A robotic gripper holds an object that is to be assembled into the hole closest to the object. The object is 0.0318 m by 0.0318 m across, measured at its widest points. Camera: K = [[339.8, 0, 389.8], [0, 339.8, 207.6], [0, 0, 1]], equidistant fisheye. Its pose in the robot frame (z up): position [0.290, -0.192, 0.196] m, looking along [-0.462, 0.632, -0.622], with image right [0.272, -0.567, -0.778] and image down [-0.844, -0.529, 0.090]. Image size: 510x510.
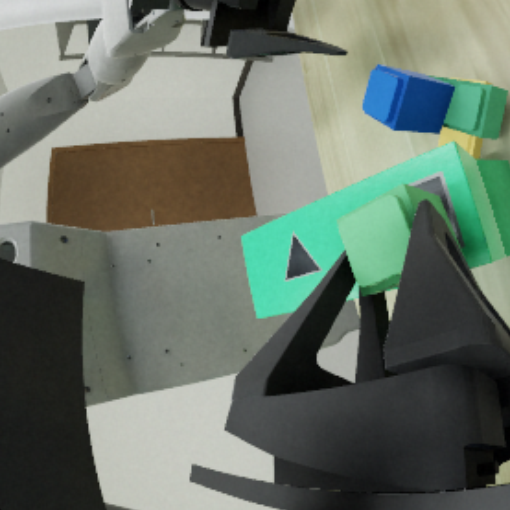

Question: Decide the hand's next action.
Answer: Twist the object 6.5 degrees clockwise, as seen from its rear end. Move the object 9.5 mm toward the top of the picture and 3.2 mm further from the camera. Then slide it straight in.

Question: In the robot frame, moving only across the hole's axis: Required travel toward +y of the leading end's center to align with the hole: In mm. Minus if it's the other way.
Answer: 7.7

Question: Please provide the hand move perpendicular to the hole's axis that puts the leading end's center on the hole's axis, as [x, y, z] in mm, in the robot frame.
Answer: [6.4, 7.7, -0.3]

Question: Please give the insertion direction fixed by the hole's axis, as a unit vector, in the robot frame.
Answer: [-0.35, 0.25, -0.90]

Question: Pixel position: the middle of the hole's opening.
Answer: (418, 220)

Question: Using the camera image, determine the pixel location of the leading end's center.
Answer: (422, 241)

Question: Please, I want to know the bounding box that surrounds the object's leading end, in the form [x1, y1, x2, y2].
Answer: [382, 195, 466, 285]

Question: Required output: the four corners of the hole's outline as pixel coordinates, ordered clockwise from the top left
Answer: (380, 199), (439, 175), (460, 244), (397, 263)

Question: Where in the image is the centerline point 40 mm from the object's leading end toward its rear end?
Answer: (379, 241)

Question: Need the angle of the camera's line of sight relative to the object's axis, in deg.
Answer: 21.9 degrees

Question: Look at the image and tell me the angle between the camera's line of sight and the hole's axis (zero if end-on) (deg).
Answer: 23.3 degrees

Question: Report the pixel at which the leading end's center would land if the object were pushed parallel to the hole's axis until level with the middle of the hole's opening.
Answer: (423, 241)
